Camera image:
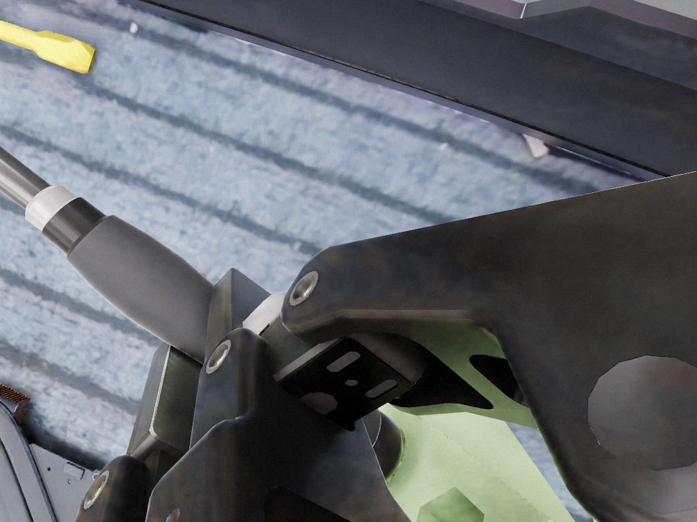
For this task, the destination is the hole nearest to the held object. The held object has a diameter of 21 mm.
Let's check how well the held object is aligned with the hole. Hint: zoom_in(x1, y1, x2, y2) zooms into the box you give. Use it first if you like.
zoom_in(320, 372, 470, 522)
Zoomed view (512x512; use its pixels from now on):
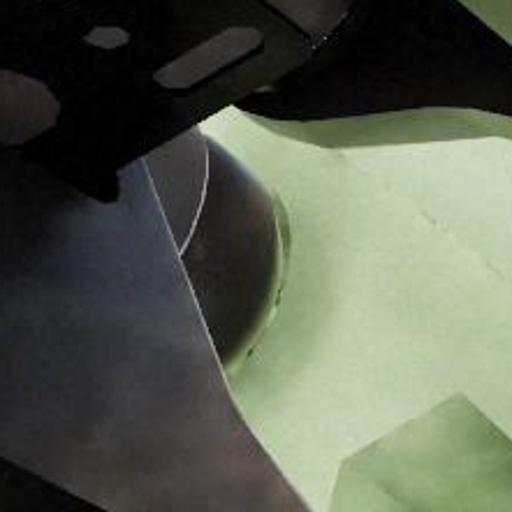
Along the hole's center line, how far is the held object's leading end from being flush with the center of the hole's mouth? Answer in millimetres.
2 mm
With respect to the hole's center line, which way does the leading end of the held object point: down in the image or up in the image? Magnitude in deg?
0.2 degrees down
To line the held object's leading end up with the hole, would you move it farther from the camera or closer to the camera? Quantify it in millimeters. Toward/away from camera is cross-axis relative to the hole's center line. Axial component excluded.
8 mm farther
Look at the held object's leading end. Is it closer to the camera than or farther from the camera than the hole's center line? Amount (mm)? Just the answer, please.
8 mm closer
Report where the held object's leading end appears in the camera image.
(225, 308)
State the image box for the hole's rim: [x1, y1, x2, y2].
[107, 173, 291, 415]
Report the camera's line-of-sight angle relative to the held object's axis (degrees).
55.3
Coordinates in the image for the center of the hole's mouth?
(196, 288)
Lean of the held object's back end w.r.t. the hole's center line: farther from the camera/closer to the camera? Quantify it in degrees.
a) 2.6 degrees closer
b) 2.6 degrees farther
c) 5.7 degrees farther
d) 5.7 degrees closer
b
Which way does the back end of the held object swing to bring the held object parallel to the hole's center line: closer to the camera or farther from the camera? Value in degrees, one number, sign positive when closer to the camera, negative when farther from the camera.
2.6
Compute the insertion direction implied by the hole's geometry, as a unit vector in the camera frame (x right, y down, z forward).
[0.70, 0.65, 0.31]
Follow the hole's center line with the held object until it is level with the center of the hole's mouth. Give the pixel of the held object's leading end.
(241, 320)
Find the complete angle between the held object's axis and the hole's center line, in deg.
2.7
